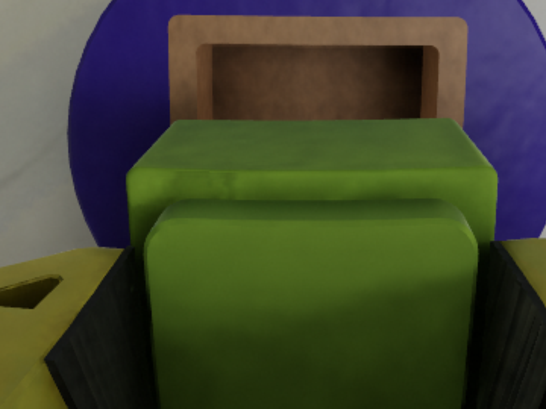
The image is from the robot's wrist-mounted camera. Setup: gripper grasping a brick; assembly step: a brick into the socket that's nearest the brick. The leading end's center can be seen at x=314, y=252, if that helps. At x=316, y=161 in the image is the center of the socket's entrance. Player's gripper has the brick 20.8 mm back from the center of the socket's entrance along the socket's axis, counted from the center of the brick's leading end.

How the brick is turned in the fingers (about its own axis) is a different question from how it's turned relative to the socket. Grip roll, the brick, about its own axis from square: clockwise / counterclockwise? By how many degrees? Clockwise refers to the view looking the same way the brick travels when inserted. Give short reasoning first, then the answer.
Across its leading end, its midline runs from x=177, y=249 to x=452, y=249
Square in the fingers, that would run from x=177, y=250 to x=452, y=247
So it's rolled about 1° clockwise
Final answer: Clockwise, 1°

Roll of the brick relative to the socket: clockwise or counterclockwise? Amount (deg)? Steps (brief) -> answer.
Across its leading end, its midline runs from x=177, y=249 to x=452, y=249
Matched to the socket, that would run from x=177, y=246 to x=452, y=251
So it's rolled about 1° counterclockwise
Final answer: Counterclockwise, 1°

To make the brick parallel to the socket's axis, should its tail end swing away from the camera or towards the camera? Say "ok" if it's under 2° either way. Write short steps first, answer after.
If it were straight, the brick would be seen about 27° from end-on
It's seen about 24° from end-on
Its tail end leans 27 - 24 = 3° towards the camera, so its leading end points away from the camera
Final answer: Away

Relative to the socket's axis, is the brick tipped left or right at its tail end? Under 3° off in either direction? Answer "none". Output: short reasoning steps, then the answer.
Leading end at x=314, y=252
20 mm back along its center line: x=311, y=341
If it were straight, that would be at x=313, y=351
The difference has a component of 2.2 px left
At about 11.39 px/mm, that's 2.2 / 11.39 = 0.2 mm
Its tail end leans asin(0.2 / 20) = 1° that way, so its leading end points right
Final answer: none

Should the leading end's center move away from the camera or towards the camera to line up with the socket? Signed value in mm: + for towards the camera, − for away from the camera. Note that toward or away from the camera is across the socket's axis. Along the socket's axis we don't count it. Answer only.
+4.0

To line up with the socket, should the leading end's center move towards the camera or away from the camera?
Towards
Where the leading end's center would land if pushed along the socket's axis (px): x=315, y=187
